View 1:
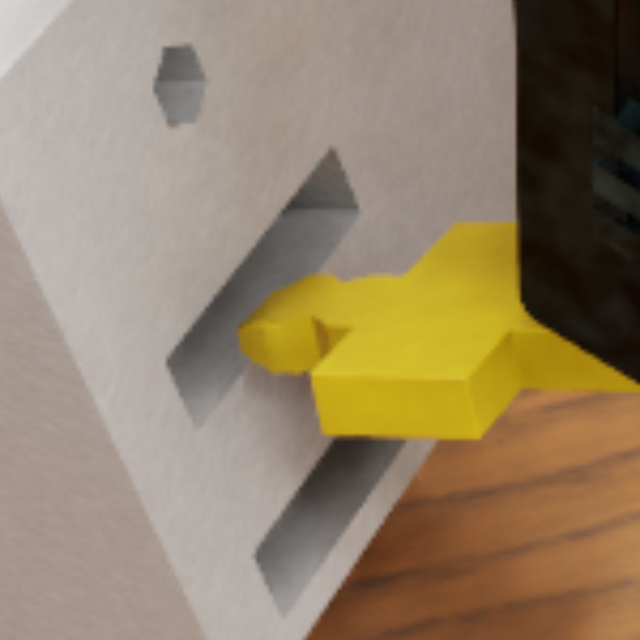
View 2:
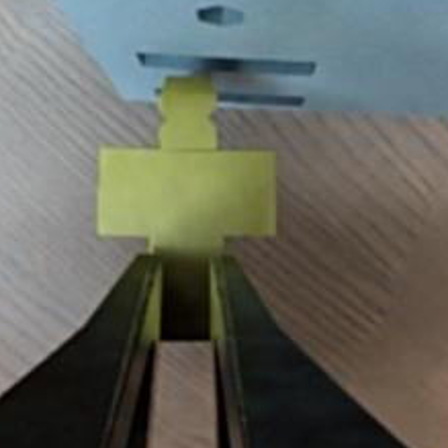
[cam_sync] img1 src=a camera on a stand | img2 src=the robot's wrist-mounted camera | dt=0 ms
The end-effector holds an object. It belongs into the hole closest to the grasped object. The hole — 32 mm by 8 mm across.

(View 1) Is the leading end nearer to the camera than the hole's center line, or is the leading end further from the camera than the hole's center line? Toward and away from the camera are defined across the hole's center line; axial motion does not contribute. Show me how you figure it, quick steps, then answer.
View 1: leading end at (257, 323), hole at (267, 284)
View 2: leading end at (187, 77), hole at (225, 64)
Let g be the gap along the axis, d the offset away from view 1's camera, and s the offset downward in view 1
s ≈ 3.4 mm
In view 1 it looks -0.8 mm out along the axis: 0.81 g + 0.58 d = -0.8
In view 2 it looks -6.6 mm across the axis (right is positive): 0.82 d - 0.57 s = -6.6
Solving: g = 3.1 mm, d = -5.7 mm
=> Nearer

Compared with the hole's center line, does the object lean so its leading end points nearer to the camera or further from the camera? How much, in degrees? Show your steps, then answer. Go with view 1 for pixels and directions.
Leading end at (257, 323)
20 mm back along its center line: (460, 326)
If it were straight, that would be at (447, 325)
The difference has a component of 13.5 px further from the camera
At about 6.26 px/mm, that's 13.5 / 6.26 = 2.2 mm
Its rear end leans asin(2.2 / 20) = 6° that way, so its leading end points nearer to the camera
=> Nearer, 6°

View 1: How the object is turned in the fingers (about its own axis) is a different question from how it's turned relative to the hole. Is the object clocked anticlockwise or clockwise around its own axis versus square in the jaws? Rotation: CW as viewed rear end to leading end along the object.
Clockwise

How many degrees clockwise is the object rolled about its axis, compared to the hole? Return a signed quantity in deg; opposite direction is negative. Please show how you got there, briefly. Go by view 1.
Across its leading end, its midline runs from (253, 304) to (261, 341)
Matched to the hole, that would run from (251, 306) to (263, 339)
So it's rolled about 12° clockwise
=> 12
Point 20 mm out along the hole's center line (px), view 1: (454, 286)
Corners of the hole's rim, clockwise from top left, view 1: (333, 144), (361, 213), (197, 433), (164, 361)
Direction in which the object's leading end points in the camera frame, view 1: [-0.92, 0.02, 0.40]
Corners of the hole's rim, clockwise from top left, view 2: (134, 52), (317, 62), (312, 76), (142, 66)
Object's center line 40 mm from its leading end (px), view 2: (185, 305)
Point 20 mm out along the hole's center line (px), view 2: (216, 175)
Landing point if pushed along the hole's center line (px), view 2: (188, 61)
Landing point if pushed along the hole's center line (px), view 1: (229, 322)

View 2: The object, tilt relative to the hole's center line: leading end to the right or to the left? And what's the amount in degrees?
Left, 5°

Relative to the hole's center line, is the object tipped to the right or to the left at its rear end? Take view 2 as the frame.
Right

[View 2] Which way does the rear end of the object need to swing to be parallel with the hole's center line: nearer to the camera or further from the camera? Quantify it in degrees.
Nearer, 3°
